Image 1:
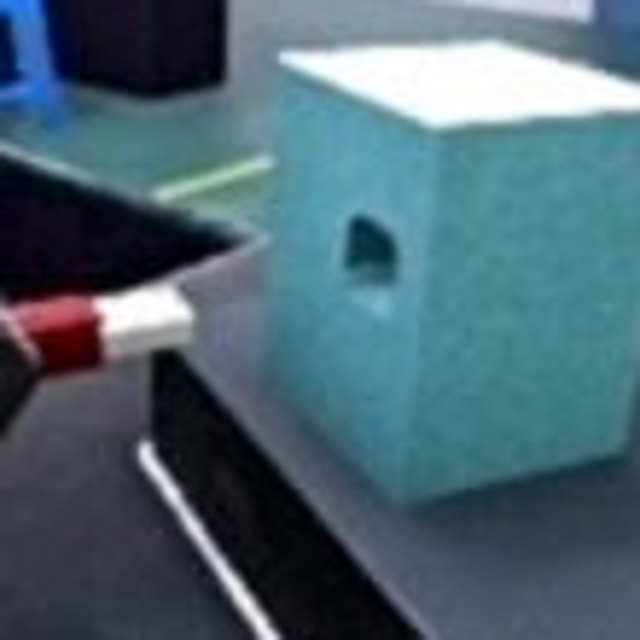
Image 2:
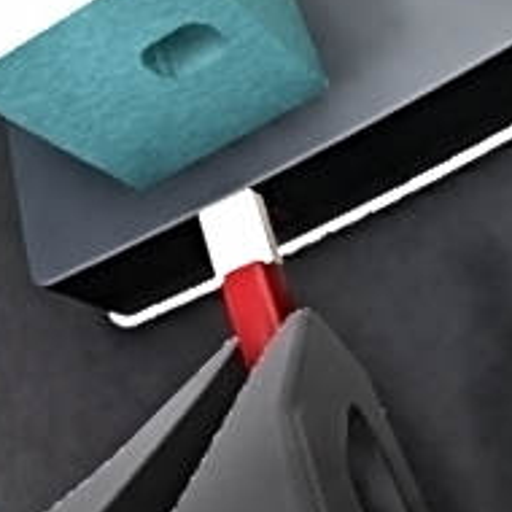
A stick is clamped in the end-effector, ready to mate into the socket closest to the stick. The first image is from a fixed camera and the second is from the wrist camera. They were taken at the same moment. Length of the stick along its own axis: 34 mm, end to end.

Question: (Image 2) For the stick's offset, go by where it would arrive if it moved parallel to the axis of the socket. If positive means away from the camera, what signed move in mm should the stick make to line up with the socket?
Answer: -3.9 mm
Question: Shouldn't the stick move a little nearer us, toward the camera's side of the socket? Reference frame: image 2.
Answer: Yes
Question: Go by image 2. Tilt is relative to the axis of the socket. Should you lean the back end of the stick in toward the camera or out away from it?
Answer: toward
